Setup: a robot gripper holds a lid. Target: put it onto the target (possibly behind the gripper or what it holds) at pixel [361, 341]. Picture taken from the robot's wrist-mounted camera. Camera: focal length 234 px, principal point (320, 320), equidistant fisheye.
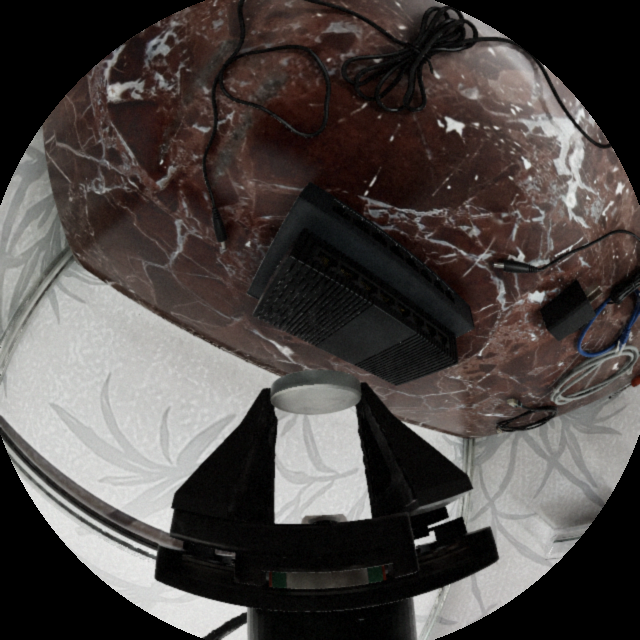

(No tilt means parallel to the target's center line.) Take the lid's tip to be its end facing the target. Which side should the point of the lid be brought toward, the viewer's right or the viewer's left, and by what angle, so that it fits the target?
The viewer's right, 15.7°

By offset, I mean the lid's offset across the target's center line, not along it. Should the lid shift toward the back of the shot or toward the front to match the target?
Toward the back

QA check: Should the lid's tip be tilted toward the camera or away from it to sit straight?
The tip should be tilted 1.8° toward the camera.

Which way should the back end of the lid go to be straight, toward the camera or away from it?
Away from the camera, by 1.8°.

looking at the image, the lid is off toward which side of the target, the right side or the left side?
the left side
